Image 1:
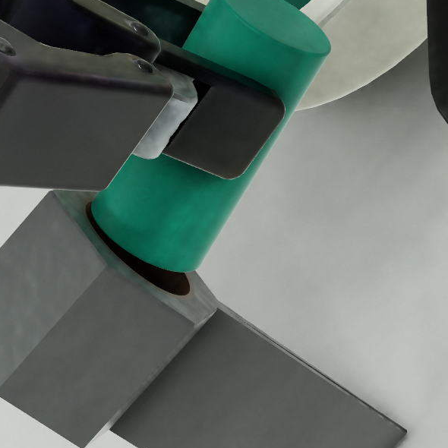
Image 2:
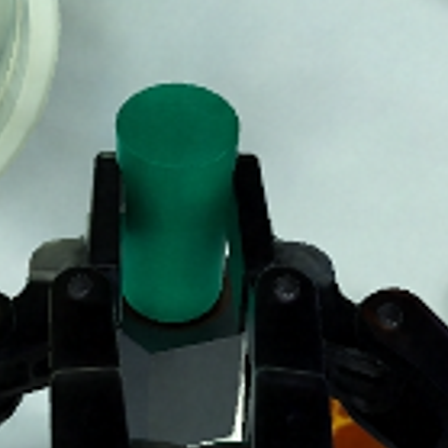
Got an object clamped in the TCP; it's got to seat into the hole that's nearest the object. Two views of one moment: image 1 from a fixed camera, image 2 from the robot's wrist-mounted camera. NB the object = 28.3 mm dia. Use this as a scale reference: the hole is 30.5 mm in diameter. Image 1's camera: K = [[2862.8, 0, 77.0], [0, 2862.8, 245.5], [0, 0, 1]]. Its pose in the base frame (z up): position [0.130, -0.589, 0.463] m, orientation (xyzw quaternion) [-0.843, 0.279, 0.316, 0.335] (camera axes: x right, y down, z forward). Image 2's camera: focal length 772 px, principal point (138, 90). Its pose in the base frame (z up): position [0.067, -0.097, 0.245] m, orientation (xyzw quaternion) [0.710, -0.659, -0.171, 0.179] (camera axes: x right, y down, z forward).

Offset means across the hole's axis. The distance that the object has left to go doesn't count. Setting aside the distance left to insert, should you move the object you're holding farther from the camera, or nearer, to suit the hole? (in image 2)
Farther
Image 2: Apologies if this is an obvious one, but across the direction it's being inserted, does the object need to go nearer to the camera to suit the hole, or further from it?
further
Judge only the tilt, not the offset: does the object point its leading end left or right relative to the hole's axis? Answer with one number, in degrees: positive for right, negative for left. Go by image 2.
0
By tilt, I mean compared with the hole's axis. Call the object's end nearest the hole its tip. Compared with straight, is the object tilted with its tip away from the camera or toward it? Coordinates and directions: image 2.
It's tilted with its tip away from the camera.
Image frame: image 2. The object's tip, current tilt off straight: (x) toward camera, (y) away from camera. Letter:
y
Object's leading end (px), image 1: (145, 234)
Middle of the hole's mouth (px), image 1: (138, 248)
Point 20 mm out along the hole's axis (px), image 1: (194, 183)
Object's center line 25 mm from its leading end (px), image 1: (199, 145)
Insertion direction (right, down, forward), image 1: [-0.63, 0.72, 0.30]
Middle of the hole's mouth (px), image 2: (171, 287)
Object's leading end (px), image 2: (170, 278)
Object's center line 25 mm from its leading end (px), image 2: (173, 220)
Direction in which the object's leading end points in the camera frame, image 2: [0.00, 0.76, 0.65]
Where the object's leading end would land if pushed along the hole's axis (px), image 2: (170, 288)
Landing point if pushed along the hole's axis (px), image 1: (135, 246)
